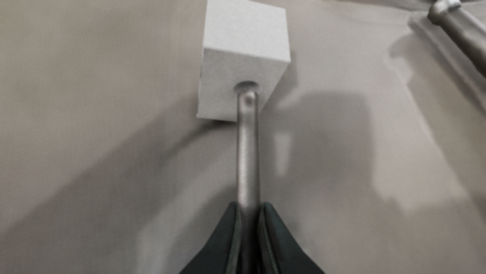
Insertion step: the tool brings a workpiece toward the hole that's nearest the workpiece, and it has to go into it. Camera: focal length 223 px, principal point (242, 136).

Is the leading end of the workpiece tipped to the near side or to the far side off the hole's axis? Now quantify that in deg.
near side, 3 deg

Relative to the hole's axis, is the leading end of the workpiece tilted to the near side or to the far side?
near side

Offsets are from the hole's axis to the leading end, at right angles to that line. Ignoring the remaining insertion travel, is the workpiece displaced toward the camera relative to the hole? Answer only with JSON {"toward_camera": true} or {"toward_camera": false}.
{"toward_camera": true}

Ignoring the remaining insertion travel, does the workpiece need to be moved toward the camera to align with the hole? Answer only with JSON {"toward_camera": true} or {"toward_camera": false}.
{"toward_camera": false}

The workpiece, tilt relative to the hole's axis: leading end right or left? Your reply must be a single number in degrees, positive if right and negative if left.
0

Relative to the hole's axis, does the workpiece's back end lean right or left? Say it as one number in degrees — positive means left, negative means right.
0

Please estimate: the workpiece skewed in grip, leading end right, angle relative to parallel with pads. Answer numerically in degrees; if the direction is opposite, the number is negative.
0

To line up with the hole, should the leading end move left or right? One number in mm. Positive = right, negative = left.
0

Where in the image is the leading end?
(247, 95)

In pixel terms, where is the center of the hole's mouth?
(247, 89)

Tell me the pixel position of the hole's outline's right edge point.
(261, 89)

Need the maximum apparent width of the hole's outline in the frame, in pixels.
28 px

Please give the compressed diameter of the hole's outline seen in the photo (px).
17 px

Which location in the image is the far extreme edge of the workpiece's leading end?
(247, 100)

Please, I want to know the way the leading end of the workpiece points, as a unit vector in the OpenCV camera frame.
[0.00, -0.93, 0.36]

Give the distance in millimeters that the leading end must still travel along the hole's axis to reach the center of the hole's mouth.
6 mm

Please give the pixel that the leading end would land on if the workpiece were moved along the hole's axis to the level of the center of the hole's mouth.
(247, 86)

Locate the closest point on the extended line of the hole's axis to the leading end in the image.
(247, 98)
